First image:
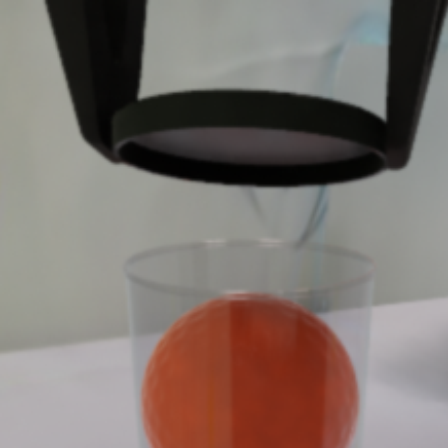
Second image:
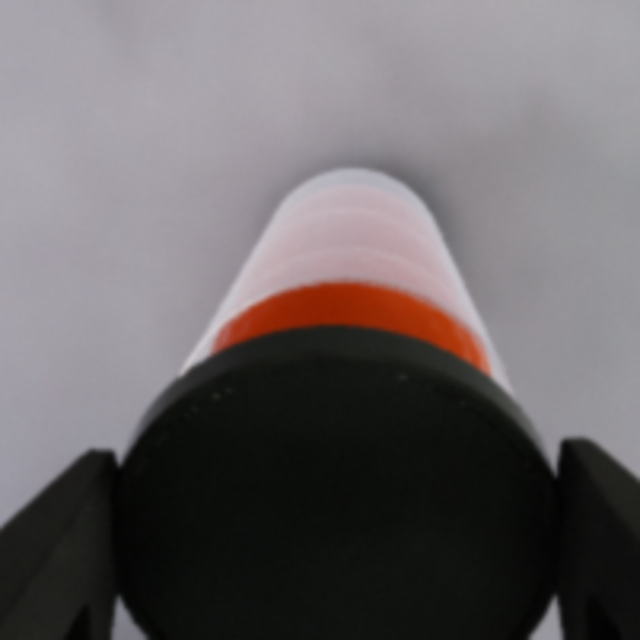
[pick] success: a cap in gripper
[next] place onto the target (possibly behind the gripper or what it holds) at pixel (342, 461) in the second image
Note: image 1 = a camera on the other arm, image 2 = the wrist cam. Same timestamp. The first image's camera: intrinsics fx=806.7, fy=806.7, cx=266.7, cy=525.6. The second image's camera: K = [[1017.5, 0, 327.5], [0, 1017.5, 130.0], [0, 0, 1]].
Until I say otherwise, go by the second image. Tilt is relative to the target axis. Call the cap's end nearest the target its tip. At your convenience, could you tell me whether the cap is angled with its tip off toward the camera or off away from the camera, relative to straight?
Toward
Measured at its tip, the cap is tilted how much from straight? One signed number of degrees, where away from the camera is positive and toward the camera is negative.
-16°
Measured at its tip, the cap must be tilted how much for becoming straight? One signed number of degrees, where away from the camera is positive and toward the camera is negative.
+16°
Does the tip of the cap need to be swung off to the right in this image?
Yes.
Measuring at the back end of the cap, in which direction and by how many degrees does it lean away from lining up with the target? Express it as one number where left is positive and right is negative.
-2°
